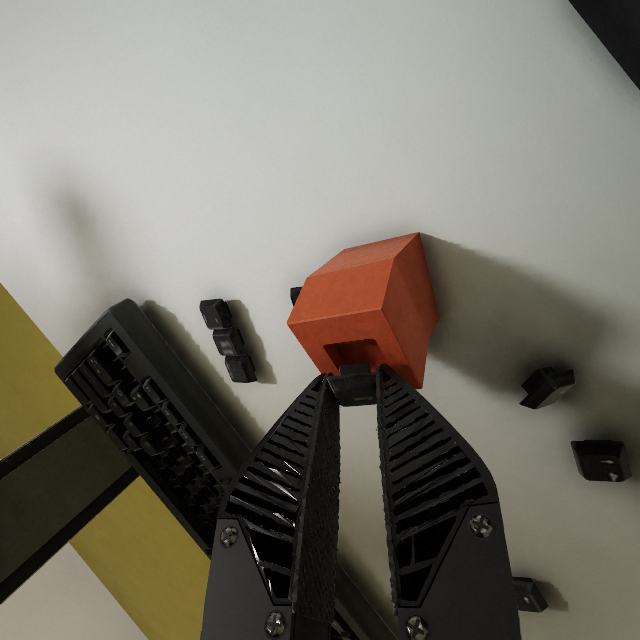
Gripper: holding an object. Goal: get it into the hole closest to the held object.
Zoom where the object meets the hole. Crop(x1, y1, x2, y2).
crop(300, 280, 450, 430)
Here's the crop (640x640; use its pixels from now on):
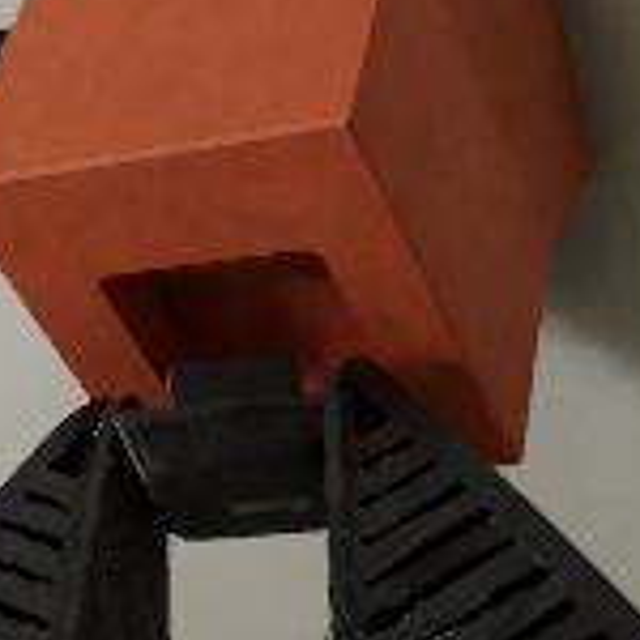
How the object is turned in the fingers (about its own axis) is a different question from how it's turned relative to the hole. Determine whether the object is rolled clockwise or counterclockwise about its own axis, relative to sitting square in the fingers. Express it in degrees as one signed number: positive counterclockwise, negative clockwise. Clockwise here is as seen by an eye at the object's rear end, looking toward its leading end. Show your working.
Across its leading end, its midline runs from (178, 391) to (301, 380)
Square in the fingers, that would run from (180, 395) to (299, 376)
So it's rolled about 9° clockwise
Answer: -9
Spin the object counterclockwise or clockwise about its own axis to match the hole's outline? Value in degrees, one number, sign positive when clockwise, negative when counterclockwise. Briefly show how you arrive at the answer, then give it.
Across its leading end, its midline runs from (178, 391) to (301, 380)
Matched to the hole, that would run from (183, 399) to (296, 372)
So it's rolled about 17° clockwise
Answer: -17
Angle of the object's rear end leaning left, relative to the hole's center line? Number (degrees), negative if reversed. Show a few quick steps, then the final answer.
Leading end at (239, 386)
10 mm back along its center line: (246, 503)
If it were straight, that would be at (212, 487)
The difference has a component of 36.8 px right
At about 13.0 px/mm, that's 36.8 / 13.0 = 2.8 mm
Its rear end leans asin(2.8 / 10) = 16° that way, so its leading end points left
Answer: -16
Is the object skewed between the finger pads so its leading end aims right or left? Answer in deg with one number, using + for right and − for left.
0
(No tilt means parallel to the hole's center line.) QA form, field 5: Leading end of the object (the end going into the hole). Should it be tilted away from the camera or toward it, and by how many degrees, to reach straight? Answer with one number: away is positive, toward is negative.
10°
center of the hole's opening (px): (250, 344)
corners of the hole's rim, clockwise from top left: (92, 277), (317, 247), (406, 411), (191, 429)
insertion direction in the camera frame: [0.26, -0.70, 0.66]
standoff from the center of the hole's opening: 4.0 mm
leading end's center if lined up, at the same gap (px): (240, 382)
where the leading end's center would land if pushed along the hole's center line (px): (249, 348)
